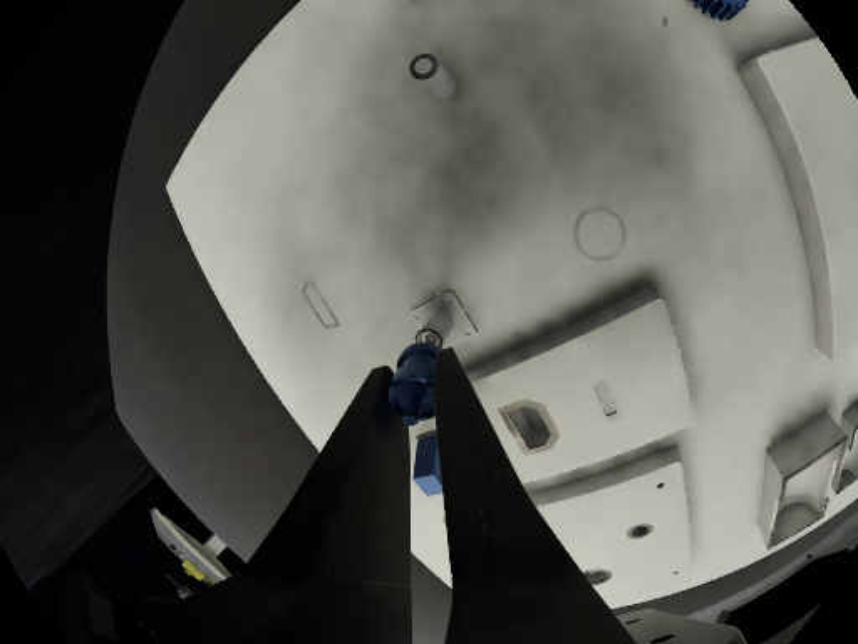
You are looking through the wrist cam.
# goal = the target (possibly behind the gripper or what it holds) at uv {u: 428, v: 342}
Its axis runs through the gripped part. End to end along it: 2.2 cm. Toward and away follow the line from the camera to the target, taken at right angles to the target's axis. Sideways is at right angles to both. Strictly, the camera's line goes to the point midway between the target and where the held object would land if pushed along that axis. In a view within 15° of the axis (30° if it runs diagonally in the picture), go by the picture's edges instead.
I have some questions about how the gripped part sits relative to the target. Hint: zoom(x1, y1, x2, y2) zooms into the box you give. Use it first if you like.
zoom(350, 290, 520, 460)
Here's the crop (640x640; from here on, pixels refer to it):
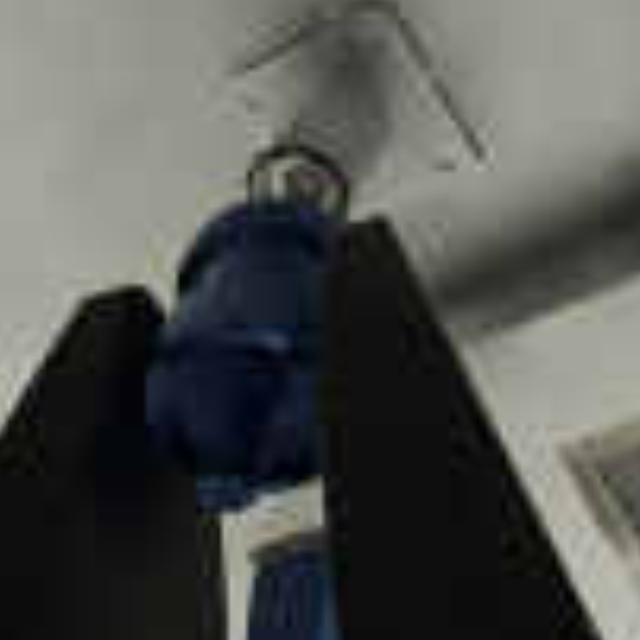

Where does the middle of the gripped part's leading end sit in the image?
(284, 285)

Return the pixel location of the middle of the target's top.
(295, 197)

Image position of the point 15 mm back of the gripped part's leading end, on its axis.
(247, 414)

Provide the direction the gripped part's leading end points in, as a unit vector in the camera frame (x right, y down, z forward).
[0.14, -0.41, 0.90]

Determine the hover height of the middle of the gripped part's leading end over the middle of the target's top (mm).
10

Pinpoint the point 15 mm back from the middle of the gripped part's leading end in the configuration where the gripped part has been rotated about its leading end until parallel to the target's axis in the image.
(204, 399)

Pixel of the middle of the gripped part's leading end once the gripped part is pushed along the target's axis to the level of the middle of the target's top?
(325, 225)

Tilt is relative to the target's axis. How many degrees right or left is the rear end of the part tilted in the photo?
10.0° right.

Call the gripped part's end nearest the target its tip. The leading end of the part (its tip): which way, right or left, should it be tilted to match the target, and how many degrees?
Right, 10.0°
